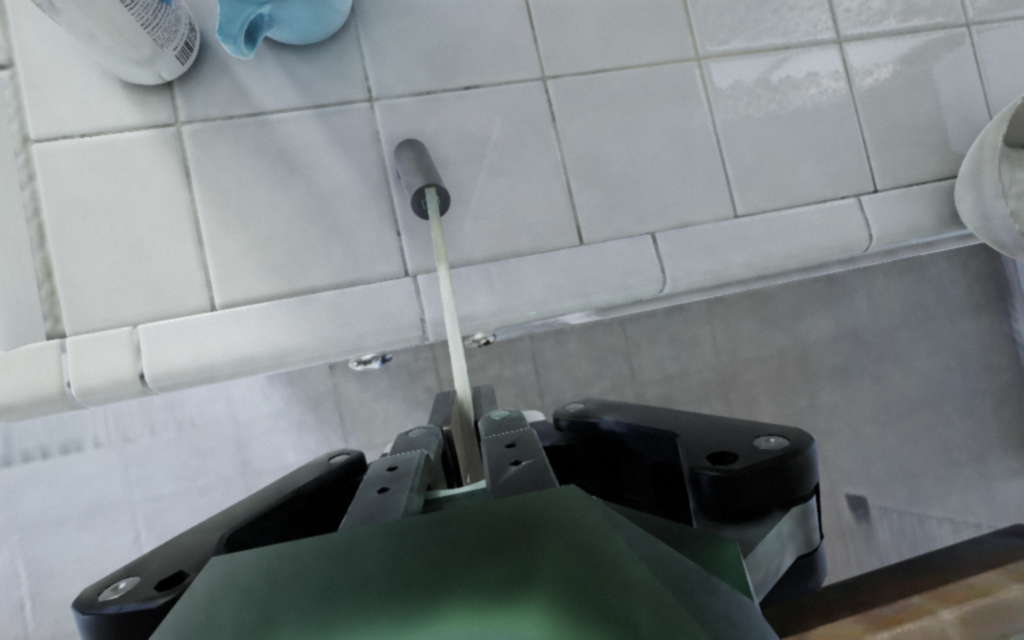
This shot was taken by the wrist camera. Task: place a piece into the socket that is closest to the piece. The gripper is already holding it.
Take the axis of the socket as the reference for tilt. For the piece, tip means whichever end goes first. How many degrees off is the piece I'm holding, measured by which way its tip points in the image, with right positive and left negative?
8°
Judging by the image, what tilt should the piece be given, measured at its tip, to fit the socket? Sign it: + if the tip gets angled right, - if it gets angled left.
-8°
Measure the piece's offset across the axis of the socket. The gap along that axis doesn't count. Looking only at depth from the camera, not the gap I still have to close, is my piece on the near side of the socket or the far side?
It's on the near side.
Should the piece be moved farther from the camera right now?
Yes
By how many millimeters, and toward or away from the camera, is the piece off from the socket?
9.0 mm toward the camera.
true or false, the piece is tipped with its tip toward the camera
true
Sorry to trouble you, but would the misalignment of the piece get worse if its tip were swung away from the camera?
No
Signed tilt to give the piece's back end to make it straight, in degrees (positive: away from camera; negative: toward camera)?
-6°
